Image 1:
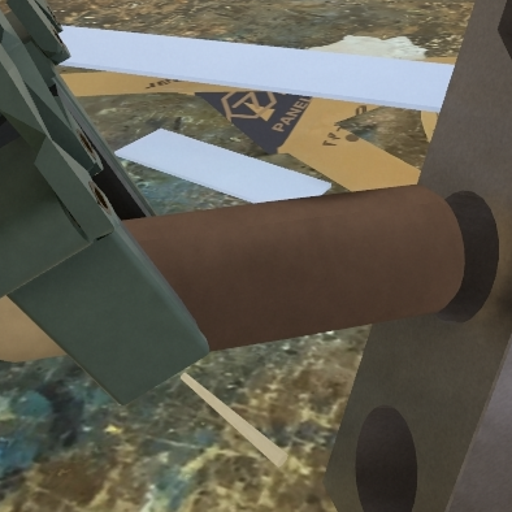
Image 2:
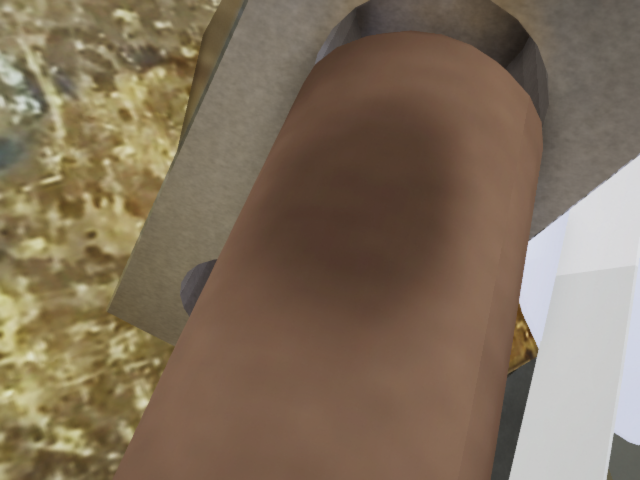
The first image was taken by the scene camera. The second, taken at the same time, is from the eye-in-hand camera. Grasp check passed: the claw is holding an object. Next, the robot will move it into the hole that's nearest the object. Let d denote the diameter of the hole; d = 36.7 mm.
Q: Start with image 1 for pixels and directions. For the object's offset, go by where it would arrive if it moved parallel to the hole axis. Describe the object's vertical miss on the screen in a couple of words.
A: Too far up

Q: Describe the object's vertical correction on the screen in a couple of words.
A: Move it down

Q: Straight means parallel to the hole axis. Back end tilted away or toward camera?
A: away

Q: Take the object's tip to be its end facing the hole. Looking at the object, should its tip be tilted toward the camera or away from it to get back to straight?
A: away

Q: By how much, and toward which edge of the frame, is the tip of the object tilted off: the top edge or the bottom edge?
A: 14° toward the top edge

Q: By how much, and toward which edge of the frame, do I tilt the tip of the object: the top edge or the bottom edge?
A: 14° toward the bottom edge
